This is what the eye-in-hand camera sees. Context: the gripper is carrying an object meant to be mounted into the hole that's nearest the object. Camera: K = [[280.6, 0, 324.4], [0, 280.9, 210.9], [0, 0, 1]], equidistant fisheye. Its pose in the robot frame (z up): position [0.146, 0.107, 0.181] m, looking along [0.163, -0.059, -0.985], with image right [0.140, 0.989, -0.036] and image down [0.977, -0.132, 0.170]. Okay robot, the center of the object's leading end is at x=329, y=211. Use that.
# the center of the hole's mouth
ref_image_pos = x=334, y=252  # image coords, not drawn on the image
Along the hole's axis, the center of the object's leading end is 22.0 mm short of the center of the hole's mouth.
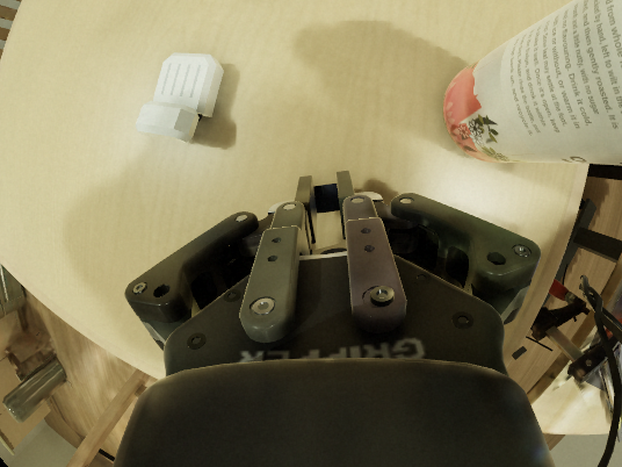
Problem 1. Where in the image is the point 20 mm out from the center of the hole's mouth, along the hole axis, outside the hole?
x=329, y=217
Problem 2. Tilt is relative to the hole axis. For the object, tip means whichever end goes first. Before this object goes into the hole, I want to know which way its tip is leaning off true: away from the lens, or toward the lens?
Toward the lens
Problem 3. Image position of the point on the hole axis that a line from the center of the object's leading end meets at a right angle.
x=329, y=213
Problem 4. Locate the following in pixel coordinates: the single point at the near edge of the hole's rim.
x=335, y=257
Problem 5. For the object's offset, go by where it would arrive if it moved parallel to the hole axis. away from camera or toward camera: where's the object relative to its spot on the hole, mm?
away from camera, 7 mm
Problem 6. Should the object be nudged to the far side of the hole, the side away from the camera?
No
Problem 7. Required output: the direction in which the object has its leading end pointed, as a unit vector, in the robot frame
[0.99, 0.00, 0.11]
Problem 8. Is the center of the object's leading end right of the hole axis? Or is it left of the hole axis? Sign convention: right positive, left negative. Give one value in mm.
0
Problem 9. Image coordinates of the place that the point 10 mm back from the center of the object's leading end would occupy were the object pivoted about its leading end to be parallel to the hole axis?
x=327, y=193
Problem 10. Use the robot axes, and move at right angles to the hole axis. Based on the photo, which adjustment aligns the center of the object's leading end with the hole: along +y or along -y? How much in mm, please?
0 mm
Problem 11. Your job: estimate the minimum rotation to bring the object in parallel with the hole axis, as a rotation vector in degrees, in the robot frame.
[0, 6, 0]
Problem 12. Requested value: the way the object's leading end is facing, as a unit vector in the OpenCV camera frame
[0.14, 0.99, 0.05]
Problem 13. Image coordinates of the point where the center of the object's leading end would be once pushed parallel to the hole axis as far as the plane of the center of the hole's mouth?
x=334, y=248
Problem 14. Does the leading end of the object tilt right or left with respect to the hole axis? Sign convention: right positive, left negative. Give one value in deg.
0
